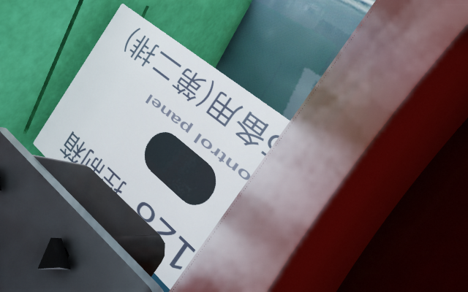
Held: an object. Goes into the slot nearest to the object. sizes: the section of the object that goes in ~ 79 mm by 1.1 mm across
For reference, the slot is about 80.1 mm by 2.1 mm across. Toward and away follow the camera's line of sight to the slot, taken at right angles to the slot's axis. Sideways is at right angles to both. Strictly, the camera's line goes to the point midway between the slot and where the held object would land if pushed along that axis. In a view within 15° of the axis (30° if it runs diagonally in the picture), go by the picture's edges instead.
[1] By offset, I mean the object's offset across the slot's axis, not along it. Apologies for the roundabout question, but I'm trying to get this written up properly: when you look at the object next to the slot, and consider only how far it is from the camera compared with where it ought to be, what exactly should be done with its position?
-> Move it closer to the camera
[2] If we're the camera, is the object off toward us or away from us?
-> away from us
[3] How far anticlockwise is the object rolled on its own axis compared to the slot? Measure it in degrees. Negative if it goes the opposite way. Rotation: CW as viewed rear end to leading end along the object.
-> -12
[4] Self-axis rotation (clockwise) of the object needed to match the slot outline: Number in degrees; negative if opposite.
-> -12
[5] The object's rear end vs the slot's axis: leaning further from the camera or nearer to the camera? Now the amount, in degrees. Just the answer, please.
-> 1° nearer
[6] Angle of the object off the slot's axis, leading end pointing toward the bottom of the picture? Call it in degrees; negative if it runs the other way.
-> 1
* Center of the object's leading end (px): (76, 74)
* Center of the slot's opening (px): (54, 63)
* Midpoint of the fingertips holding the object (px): (259, 230)
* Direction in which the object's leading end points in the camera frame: [-0.71, -0.56, 0.43]
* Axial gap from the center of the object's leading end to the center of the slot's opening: 10.0 mm
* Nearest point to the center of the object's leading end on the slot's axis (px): (66, 73)
